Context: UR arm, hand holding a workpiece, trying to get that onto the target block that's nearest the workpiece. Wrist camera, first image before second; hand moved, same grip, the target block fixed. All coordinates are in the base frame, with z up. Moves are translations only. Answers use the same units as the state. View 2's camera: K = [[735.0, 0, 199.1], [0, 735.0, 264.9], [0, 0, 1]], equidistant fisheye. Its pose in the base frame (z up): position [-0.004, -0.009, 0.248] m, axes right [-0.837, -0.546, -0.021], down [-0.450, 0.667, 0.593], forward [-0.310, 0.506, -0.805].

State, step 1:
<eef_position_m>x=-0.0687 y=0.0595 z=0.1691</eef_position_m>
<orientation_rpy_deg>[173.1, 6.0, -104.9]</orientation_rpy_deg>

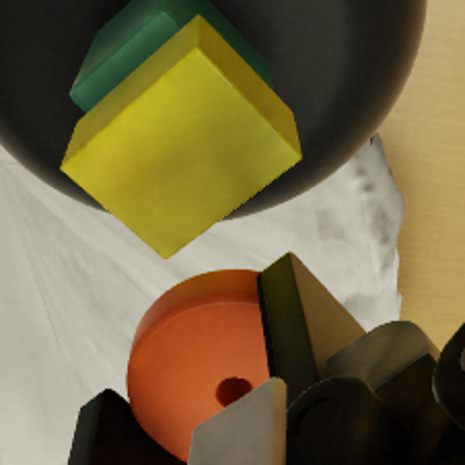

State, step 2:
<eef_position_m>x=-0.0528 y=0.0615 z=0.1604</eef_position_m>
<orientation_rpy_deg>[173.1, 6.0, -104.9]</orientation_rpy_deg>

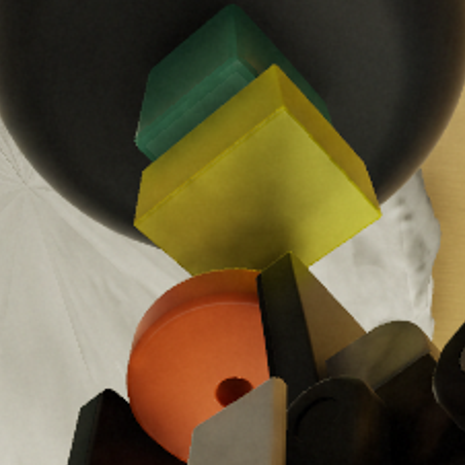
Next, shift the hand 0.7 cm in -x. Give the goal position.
x=-0.0598 y=0.0615 z=0.1604
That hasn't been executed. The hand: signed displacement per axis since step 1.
x=0.0159 y=0.0020 z=-0.0087
